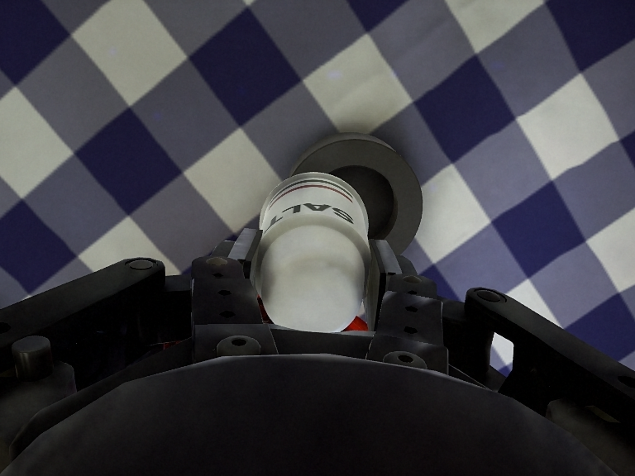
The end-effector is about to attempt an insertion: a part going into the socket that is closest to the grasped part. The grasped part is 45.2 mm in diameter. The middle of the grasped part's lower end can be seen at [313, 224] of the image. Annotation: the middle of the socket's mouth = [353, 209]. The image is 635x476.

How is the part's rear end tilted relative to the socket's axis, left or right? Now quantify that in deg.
1 degree left
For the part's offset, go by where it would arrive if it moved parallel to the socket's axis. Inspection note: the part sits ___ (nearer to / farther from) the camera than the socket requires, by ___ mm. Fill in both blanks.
Nearer to, 10.7 mm
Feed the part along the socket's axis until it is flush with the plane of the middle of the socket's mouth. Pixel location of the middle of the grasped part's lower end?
[312, 197]
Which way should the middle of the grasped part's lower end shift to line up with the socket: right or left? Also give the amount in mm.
19.1 mm right
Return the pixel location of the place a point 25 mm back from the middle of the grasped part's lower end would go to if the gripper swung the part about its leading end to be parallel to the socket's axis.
[315, 244]
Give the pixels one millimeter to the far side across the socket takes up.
1.9
